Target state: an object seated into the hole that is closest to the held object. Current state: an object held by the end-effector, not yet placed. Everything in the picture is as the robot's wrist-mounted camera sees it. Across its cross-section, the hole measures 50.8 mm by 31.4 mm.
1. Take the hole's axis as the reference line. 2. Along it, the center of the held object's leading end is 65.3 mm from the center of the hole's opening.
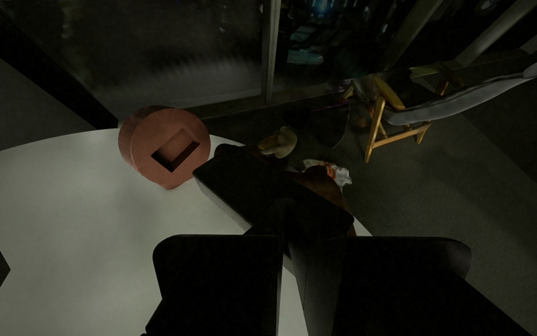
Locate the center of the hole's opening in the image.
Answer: (178,148)
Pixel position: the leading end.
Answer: (217,167)
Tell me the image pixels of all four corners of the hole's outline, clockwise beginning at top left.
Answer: (150,155), (185,124), (201,143), (171,173)
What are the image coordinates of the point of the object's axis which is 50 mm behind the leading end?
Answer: (253,194)
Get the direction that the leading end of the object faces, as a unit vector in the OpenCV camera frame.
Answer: [-0.77, -0.47, 0.44]
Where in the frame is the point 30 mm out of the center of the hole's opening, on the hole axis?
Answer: (193,155)
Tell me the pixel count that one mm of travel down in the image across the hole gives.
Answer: 0.9
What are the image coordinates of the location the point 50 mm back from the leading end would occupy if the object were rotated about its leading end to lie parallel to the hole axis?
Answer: (256,184)
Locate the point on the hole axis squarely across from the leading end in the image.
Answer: (214,164)
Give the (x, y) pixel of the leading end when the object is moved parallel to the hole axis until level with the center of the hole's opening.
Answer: (181,151)
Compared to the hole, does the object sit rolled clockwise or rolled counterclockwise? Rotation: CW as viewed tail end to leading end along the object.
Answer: Clockwise
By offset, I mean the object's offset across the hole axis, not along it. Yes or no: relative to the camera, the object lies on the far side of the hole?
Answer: Yes
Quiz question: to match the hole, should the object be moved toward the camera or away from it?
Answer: Toward it
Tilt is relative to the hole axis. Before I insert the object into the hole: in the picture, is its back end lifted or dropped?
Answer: Dropped
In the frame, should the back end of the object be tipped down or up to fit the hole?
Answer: up
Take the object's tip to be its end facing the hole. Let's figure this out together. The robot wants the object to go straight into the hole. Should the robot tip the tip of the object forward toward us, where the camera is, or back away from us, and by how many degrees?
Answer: Back away from us, 5 degrees.
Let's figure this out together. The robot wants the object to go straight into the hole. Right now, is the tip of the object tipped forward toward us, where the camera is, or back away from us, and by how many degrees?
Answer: Forward toward us, 5 degrees.
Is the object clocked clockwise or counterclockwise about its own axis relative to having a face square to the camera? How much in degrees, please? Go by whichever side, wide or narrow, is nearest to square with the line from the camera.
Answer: Clockwise, 23°
